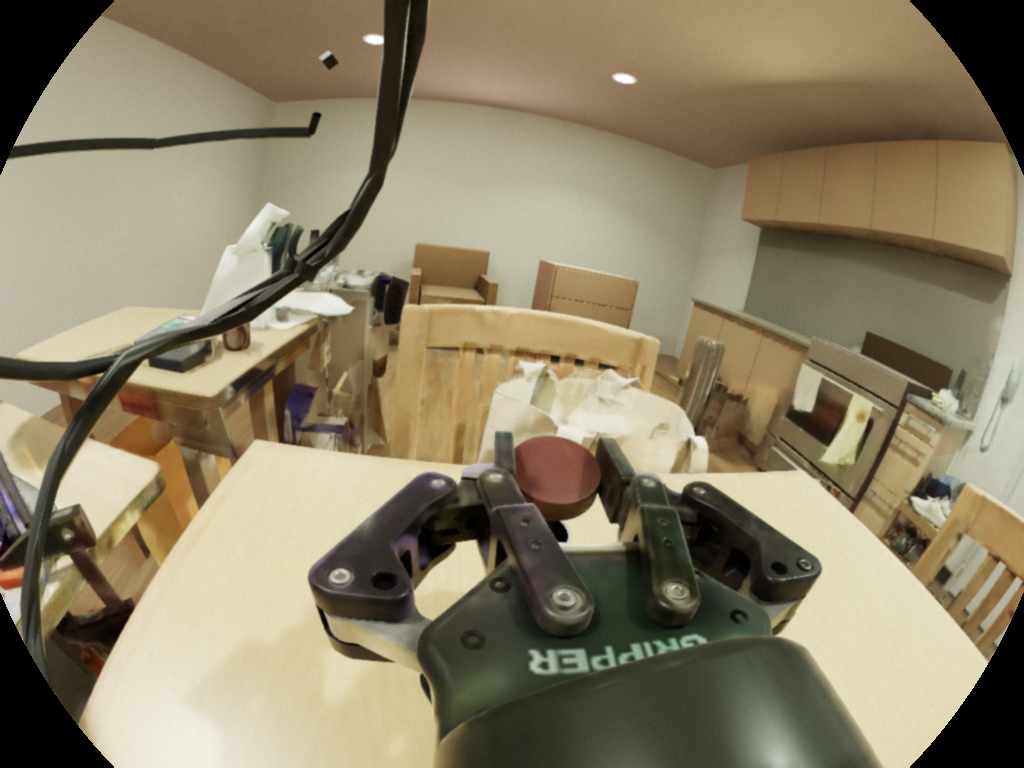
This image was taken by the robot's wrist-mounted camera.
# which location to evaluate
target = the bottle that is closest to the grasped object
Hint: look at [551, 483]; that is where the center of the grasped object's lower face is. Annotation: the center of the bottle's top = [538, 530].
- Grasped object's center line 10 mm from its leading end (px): [555, 467]
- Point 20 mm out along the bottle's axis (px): [547, 501]
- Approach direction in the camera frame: [-0.16, 0.92, 0.36]
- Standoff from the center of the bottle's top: 36.2 mm
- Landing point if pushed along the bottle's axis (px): [535, 540]
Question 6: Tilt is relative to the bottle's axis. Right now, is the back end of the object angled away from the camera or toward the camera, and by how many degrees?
Toward the camera, 14 degrees
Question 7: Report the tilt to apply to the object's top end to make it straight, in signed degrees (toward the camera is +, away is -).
-14°
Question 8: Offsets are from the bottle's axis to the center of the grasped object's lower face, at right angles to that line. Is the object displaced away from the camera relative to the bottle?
No
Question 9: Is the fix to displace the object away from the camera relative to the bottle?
Yes
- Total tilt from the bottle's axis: 14 deg
